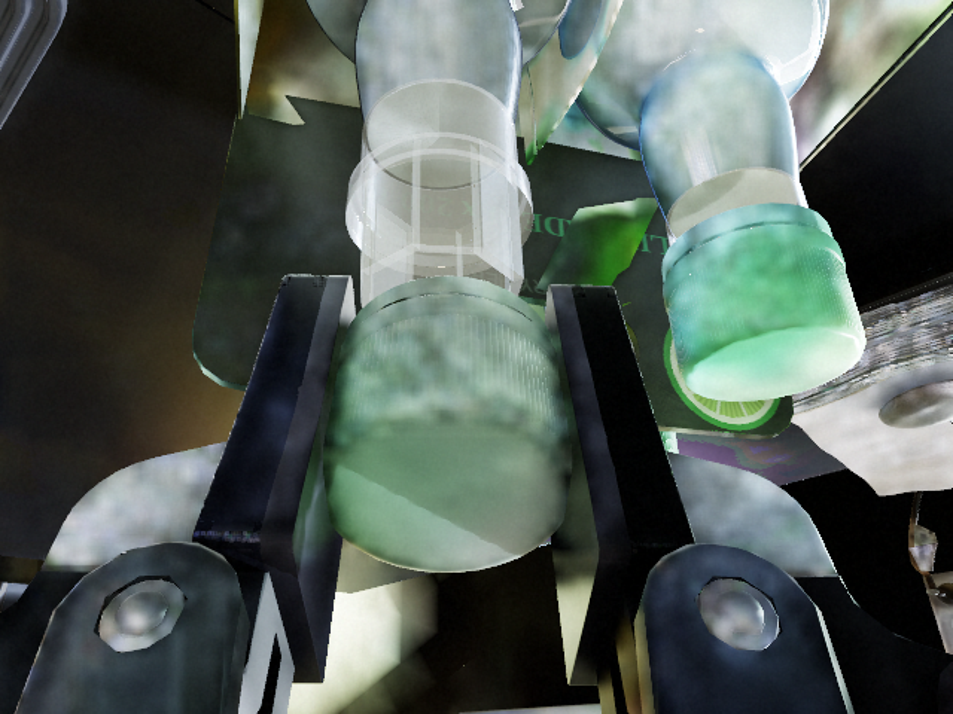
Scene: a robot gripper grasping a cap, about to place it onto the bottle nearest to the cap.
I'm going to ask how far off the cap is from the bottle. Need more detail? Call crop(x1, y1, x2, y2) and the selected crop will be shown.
crop(170, 174, 710, 714)
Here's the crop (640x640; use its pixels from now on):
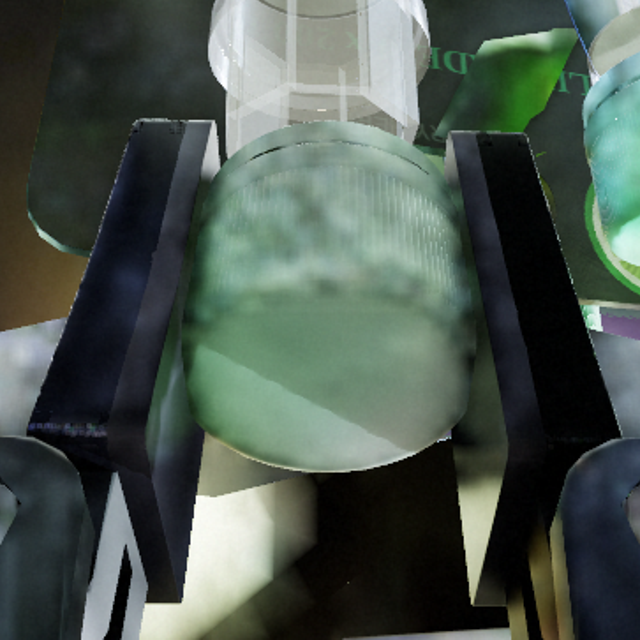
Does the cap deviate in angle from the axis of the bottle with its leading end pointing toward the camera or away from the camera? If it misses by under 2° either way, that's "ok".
Away
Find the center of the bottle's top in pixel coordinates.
[320, 141]
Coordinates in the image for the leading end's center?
[330, 227]
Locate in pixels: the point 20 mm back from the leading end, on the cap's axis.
[328, 386]
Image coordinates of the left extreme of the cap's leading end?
[202, 227]
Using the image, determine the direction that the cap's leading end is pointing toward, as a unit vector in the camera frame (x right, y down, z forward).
[-0.03, -0.62, 0.78]
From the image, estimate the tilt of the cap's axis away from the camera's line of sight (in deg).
39°
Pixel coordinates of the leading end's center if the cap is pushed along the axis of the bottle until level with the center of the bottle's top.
[328, 142]
